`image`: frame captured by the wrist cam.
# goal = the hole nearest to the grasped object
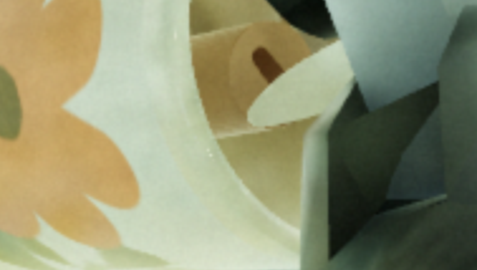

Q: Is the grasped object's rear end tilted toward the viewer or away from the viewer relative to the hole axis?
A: Away

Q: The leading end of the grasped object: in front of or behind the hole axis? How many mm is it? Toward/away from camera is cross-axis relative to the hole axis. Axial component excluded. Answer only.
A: In front, 16.2 mm

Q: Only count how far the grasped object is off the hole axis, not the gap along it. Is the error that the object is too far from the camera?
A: No

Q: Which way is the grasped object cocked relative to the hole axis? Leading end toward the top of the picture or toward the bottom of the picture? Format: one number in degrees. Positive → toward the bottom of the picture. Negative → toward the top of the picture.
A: 13

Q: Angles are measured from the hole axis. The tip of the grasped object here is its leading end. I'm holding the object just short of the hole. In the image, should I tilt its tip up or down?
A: Up

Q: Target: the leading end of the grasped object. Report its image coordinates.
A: (250, 120)

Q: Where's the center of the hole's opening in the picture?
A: (273, 73)

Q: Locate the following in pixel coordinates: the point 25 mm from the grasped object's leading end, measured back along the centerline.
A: (338, 74)

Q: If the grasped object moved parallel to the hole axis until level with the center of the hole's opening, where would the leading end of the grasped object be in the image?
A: (216, 125)

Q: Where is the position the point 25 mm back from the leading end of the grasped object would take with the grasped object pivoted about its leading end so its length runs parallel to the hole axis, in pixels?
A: (338, 105)

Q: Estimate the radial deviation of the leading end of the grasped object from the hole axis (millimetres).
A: 18.3 mm
